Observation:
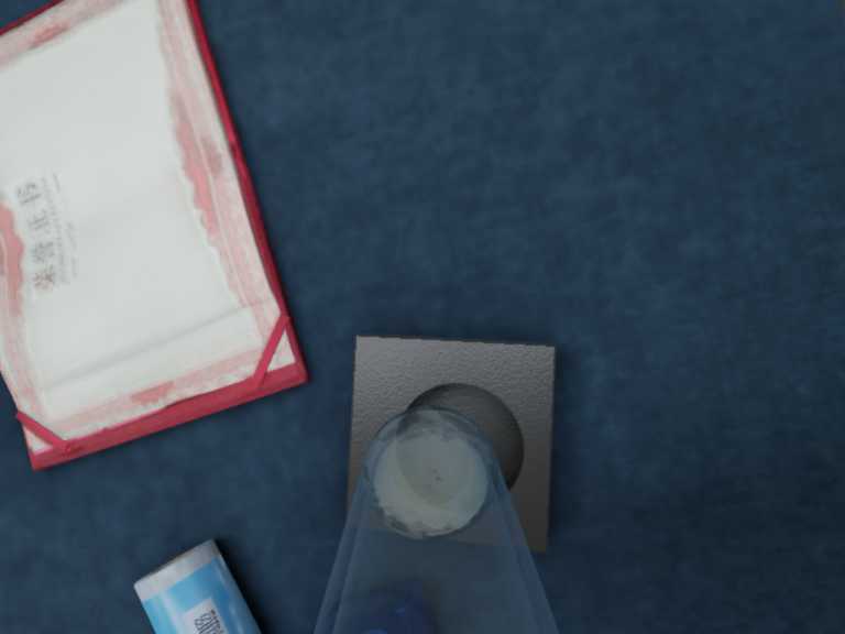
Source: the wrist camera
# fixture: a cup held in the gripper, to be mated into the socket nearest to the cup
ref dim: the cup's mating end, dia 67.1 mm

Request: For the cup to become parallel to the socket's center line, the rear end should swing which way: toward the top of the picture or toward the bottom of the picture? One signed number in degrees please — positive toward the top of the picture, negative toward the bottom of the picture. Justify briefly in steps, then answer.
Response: Leading end at (430, 467)
50 mm back along its center line: (432, 516)
If it were straight, that would be at (408, 499)
The difference has a component of 16.4 px toward the bottom of the picture
At about 2.42 px/mm, that's 16.4 / 2.42 = 6.8 mm
Its rear end leans asin(6.8 / 50) = 8° that way, so its leading end points toward the top of the picture
Answer: +8
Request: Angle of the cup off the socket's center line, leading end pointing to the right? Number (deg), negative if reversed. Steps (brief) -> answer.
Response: Leading end at (430, 467)
50 mm back along its center line: (432, 516)
If it were straight, that would be at (408, 499)
The difference has a component of 23.7 px to the right
At about 2.35 px/mm, that's 23.7 / 2.35 = 10.1 mm
Its rear end leans asin(10.1 / 50) = 12° that way, so its leading end points to the left
Answer: -12
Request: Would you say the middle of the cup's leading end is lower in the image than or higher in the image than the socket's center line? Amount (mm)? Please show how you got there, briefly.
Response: Leading end at (430, 467), socket at (458, 447)
Gap along the axis ≈ 17.8 mm
Pushed straight in, it lands at (436, 459)
Its miss has a component of 12.8 px toward the bottom of the picture
Scale that way ≈ 1.85 px/mm
Offset = 12.8 / 1.85 = 6.9 mm
Answer: Lower, 6.9 mm
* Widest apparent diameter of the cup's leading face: 129 px
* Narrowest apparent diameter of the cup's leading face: 123 px
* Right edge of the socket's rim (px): (523, 450)
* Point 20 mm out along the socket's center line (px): (452, 456)
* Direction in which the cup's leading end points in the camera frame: [0.00, -0.12, 0.99]
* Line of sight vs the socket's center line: 15°
